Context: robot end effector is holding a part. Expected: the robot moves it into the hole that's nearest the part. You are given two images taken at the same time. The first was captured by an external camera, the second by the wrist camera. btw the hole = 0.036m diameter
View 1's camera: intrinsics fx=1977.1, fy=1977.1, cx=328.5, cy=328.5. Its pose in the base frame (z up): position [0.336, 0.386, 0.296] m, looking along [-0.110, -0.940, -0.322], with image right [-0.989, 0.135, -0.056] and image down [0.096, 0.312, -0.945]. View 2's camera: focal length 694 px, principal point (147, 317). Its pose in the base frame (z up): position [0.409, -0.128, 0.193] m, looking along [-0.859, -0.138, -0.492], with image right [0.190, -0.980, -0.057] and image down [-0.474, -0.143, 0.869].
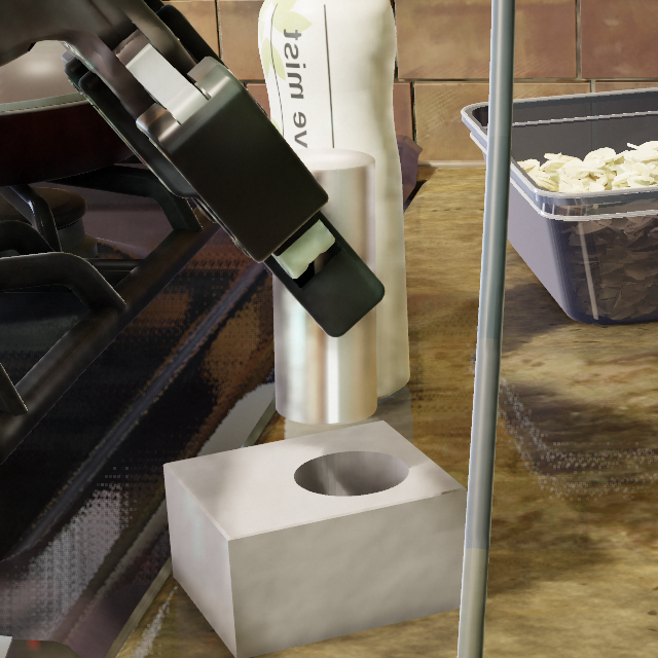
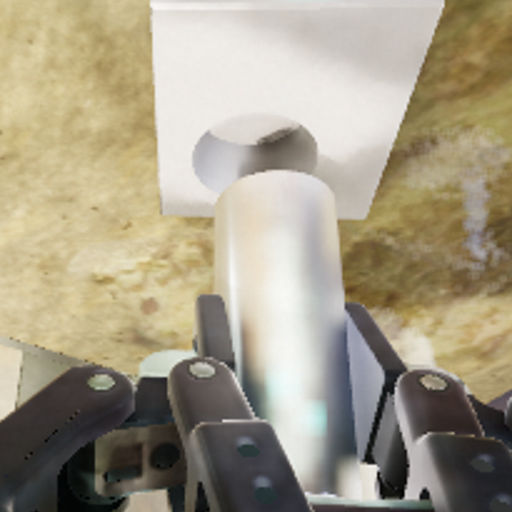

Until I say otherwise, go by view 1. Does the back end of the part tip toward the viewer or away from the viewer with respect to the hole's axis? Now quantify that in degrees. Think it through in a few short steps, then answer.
Leading end at (326, 409)
50 mm back along its center line: (326, 252)
If it were straight, that would be at (316, 254)
The difference has a component of 1.4 px away from the viewer
At about 0.95 px/mm, that's 1.4 / 0.95 = 1.5 mm
Its back end leans asin(1.5 / 50) = 2° that way, so its leading end points toward the viewer
So: Away, 2°

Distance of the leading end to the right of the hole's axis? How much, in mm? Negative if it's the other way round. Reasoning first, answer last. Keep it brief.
Leading end at (326, 409), hole at (351, 473)
Gap along the axis ≈ 21.1 mm
Pushed straight in, it lands at (330, 471)
Its miss has a component of 21.3 px to the left
Scale that way ≈ 3.2 px/mm
Offset = 21.3 / 3.2 = 6.7 mm
So: -6.7

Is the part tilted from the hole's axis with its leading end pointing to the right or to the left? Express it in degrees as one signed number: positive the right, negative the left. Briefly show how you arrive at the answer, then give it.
Leading end at (326, 409)
50 mm back along its center line: (326, 252)
If it were straight, that would be at (316, 254)
The difference has a component of 9.5 px to the right
At about 3.32 px/mm, that's 9.5 / 3.32 = 2.9 mm
Its back end leans asin(2.9 / 50) = 3° that way, so its leading end points to the left
So: -3
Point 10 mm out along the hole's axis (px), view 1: (349, 443)
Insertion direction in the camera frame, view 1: [0.06, 0.95, 0.32]
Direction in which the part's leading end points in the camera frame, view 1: [0.00, 0.96, 0.29]
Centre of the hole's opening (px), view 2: (254, 160)
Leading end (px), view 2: (273, 206)
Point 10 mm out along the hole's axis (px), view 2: (255, 187)
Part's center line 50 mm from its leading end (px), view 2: (280, 385)
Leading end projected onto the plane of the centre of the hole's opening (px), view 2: (271, 146)

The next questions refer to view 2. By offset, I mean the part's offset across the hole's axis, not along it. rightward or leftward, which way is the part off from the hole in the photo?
rightward

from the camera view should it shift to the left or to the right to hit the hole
to the left

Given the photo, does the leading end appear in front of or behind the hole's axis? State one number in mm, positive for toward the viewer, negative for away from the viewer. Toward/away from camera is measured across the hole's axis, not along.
+5.0

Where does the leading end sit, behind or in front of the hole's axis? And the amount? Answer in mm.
In front, 5.0 mm
